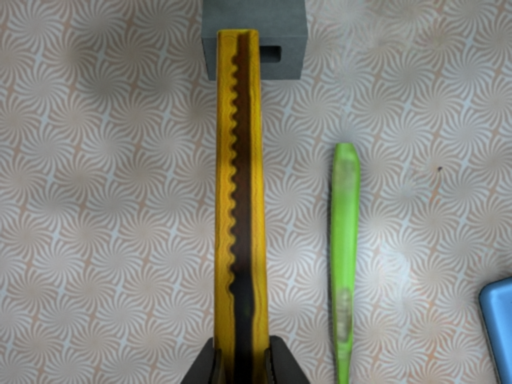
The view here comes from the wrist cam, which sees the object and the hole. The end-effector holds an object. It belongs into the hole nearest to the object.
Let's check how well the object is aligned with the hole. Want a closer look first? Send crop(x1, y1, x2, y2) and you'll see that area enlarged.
crop(110, 0, 320, 210)
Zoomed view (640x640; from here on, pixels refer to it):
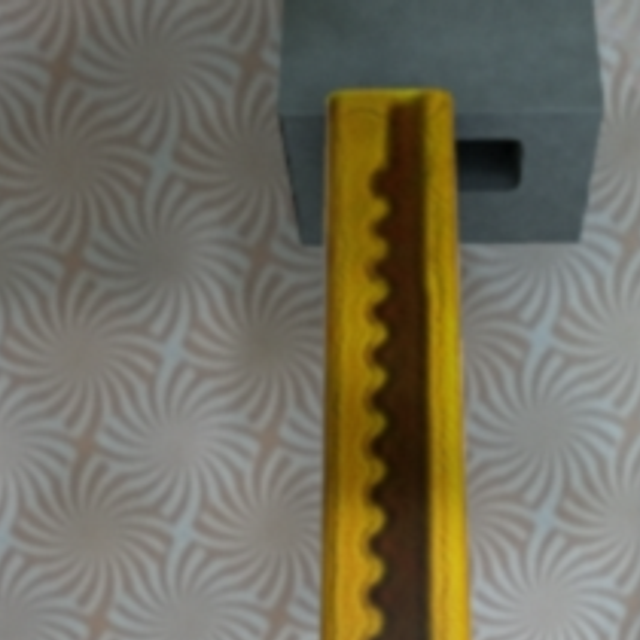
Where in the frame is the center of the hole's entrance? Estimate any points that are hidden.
(463, 166)
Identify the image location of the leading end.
(390, 110)
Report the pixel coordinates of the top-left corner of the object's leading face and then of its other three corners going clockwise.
(325, 83), (453, 82), (452, 134), (331, 136)
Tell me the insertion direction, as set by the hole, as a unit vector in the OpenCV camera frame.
[-0.02, -0.92, 0.39]
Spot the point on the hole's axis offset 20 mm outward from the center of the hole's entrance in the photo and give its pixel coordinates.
(467, 297)
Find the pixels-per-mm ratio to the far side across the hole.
6.1
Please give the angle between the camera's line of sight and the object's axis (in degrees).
47.3°
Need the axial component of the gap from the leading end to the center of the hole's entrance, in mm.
4 mm
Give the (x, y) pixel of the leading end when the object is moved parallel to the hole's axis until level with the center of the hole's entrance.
(390, 85)
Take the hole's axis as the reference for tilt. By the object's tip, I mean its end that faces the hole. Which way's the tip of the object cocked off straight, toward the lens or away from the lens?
Toward
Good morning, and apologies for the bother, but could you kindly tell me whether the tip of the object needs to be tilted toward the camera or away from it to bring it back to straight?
Away
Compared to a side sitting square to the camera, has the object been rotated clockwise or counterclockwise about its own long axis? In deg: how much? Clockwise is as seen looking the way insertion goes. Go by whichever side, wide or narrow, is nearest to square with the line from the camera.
Counterclockwise, 1.9°
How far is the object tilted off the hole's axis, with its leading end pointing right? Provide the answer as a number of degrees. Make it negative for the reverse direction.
-0.3
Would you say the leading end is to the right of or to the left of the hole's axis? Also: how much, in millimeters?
Left, 8 mm
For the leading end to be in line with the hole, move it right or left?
Right
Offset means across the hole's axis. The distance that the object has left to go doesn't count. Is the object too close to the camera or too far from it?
Too close
